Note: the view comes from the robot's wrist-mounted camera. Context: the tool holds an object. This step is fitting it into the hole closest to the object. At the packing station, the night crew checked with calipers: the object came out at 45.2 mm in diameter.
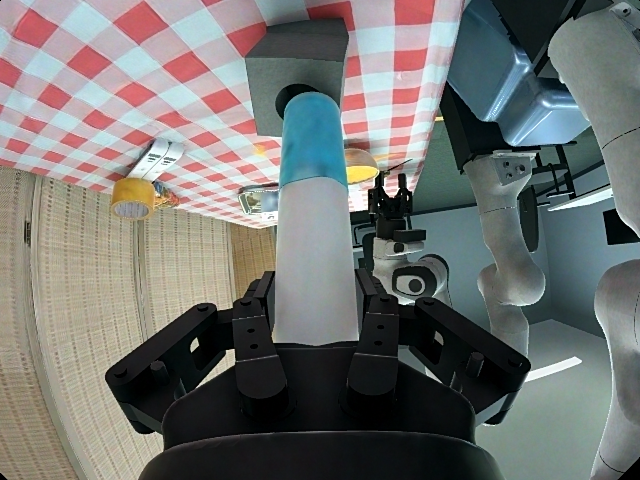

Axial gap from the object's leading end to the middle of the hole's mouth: 6 mm
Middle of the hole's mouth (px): [301, 106]
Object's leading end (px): [311, 111]
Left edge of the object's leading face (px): [286, 106]
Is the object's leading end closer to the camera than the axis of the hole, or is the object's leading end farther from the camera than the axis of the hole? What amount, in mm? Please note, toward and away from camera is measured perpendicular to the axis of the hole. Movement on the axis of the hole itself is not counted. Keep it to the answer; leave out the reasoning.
3 mm closer
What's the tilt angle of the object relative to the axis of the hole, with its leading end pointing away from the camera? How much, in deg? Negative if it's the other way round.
-1
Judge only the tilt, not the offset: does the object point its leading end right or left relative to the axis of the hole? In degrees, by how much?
11 degrees left
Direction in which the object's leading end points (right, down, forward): [-0.03, -0.91, 0.41]
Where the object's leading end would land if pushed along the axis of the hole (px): [313, 107]
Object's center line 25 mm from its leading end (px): [312, 131]
